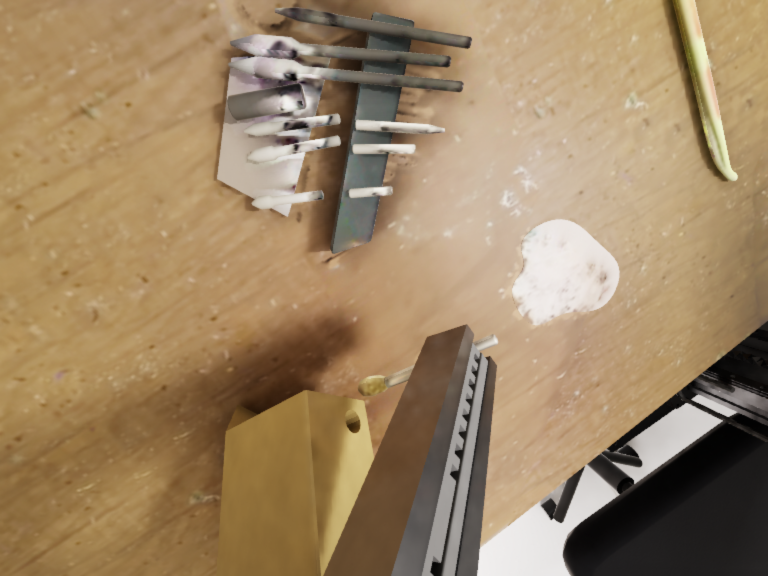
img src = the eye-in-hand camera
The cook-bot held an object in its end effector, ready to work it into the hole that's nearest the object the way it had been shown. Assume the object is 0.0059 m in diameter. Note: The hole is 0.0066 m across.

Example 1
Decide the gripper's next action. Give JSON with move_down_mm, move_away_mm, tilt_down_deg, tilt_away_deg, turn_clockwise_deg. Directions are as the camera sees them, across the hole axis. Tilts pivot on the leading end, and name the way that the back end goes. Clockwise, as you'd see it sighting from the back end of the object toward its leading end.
{"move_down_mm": 7.3, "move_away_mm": -6.9, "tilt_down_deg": -3, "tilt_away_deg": 4, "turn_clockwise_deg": 0}

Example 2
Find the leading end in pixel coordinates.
(360, 390)

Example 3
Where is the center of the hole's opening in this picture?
(353, 421)

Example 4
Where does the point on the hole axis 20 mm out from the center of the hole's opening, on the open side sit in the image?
(409, 396)

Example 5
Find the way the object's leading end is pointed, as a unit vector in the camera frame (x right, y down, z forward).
[-0.77, 0.44, 0.46]

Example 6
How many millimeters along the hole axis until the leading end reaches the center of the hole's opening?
1.6 mm

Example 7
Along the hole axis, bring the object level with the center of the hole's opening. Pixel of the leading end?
(356, 391)
